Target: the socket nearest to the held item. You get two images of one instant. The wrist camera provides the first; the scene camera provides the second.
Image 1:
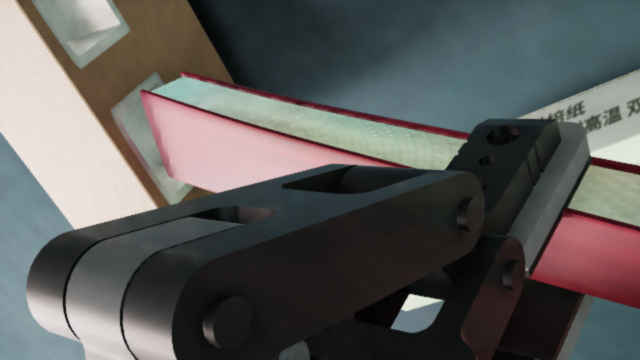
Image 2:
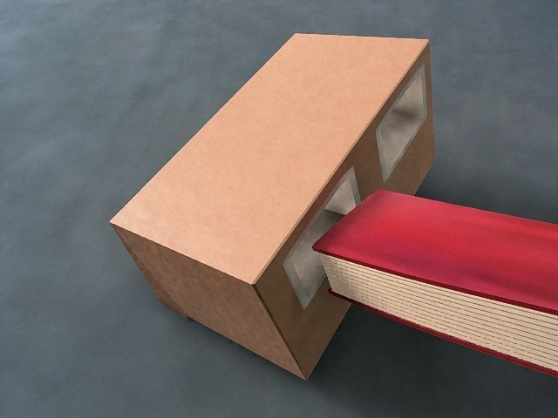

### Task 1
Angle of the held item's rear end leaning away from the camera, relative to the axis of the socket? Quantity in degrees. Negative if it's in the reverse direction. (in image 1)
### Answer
-9

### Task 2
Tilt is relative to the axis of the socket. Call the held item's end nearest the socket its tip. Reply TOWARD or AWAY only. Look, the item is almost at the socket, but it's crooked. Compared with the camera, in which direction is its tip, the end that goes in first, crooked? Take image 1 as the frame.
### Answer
AWAY

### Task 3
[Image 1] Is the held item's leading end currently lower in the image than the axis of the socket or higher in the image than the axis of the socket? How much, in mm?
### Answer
4.9 mm higher

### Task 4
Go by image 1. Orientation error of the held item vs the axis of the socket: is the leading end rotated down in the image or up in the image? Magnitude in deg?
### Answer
12° up

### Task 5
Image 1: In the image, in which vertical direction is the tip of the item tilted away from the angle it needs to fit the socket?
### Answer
Up

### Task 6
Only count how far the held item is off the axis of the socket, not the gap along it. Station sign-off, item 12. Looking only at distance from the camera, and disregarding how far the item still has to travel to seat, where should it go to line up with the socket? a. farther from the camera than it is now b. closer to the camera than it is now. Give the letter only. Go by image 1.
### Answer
b

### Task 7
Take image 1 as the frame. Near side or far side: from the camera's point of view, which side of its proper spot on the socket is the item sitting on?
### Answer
Far side

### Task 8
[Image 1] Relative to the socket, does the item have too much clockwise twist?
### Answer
Yes.

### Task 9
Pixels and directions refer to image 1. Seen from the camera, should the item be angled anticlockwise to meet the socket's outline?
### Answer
Yes

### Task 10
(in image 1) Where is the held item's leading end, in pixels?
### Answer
(175, 124)

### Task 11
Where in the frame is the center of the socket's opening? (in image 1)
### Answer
(164, 140)

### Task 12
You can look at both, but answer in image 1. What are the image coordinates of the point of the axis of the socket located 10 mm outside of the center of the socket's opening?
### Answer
(182, 137)

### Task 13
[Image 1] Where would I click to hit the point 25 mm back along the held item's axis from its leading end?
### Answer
(217, 133)

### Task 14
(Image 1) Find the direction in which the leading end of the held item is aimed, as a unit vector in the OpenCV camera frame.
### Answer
[-0.67, -0.17, 0.72]

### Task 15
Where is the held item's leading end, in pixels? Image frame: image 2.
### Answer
(353, 239)

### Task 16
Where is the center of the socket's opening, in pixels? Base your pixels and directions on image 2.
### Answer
(328, 236)

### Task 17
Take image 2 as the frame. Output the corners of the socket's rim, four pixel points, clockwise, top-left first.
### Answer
(348, 173), (358, 219), (308, 298), (290, 257)

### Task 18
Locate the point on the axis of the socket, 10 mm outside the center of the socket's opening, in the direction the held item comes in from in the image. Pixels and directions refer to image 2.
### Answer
(356, 245)

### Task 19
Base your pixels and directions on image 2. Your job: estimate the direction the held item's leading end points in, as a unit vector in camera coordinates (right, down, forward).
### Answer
[-0.65, -0.16, 0.74]

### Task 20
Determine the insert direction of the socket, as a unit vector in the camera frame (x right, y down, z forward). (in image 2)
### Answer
[-0.80, -0.25, 0.55]

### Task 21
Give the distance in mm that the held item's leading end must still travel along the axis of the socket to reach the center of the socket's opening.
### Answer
6.4 mm

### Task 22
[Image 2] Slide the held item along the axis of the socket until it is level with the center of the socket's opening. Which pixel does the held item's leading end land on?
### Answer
(336, 233)

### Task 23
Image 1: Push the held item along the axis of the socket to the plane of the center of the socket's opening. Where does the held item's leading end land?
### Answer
(164, 126)

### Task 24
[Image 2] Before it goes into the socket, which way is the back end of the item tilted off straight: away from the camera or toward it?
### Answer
The back end is tilted 15° toward the camera.

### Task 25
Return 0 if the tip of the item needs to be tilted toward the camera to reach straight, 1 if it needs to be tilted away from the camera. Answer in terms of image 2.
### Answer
0
